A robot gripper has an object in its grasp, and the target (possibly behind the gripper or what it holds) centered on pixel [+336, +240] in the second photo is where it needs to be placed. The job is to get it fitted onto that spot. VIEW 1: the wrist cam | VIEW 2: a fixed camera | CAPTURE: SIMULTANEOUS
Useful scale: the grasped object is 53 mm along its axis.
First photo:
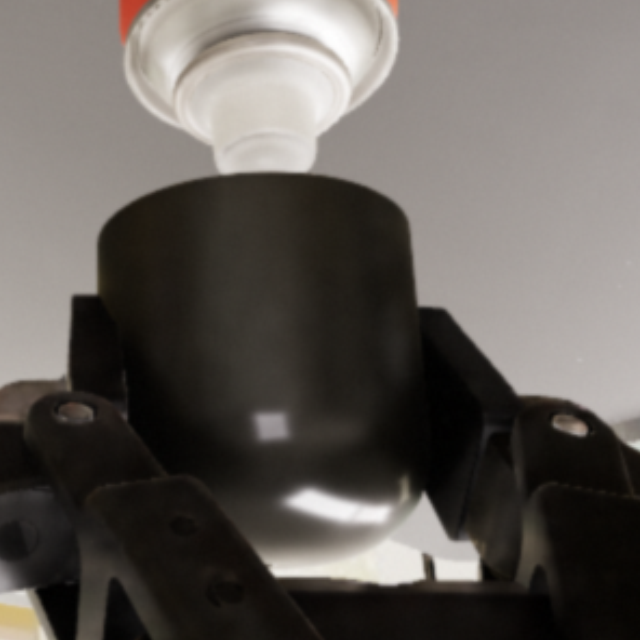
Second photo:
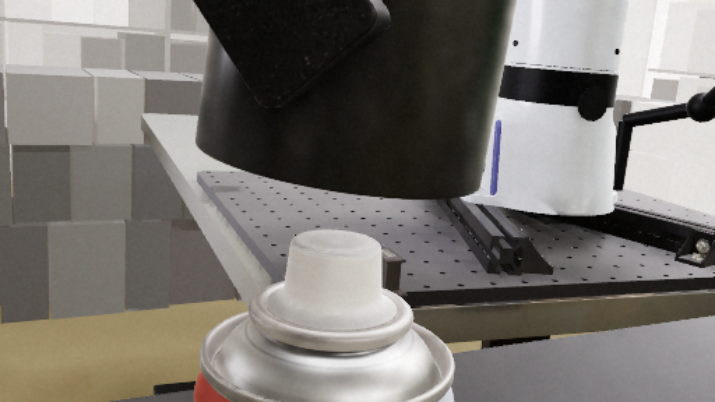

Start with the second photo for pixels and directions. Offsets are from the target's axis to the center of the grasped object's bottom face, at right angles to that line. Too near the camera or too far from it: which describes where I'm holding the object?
Too near the camera.
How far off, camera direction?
3.4 mm too close to the camera.
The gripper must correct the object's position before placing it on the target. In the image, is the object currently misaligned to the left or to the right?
To the left
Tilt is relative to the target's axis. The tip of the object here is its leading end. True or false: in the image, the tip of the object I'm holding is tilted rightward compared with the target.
False
